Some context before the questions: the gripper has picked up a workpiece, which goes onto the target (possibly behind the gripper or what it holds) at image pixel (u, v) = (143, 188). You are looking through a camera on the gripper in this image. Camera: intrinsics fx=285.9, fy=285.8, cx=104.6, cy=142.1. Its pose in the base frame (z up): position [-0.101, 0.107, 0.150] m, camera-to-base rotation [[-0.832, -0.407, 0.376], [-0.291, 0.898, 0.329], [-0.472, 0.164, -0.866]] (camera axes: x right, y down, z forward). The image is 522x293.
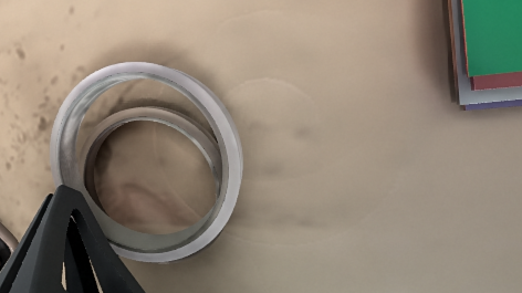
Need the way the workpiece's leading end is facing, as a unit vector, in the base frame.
[-0.01, 0.01, -1.00]

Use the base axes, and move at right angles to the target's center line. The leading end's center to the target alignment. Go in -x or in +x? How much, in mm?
-x, 4.9 mm

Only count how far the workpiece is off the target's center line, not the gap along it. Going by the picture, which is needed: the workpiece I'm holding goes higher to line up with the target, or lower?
lower

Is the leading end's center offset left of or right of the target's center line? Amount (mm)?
Right, 0.9 mm

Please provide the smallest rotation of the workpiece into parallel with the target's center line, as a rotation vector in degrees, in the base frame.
[-1, 0, 0]

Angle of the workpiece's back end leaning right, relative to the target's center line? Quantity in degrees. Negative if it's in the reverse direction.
0

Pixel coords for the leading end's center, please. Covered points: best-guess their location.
(142, 159)

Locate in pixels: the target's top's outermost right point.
(231, 203)

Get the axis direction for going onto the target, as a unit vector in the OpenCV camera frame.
[0.47, -0.16, 0.87]

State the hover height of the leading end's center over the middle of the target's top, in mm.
5.8 mm

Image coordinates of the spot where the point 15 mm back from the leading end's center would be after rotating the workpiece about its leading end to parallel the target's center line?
(130, 166)

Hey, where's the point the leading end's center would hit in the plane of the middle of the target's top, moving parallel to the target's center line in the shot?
(146, 156)
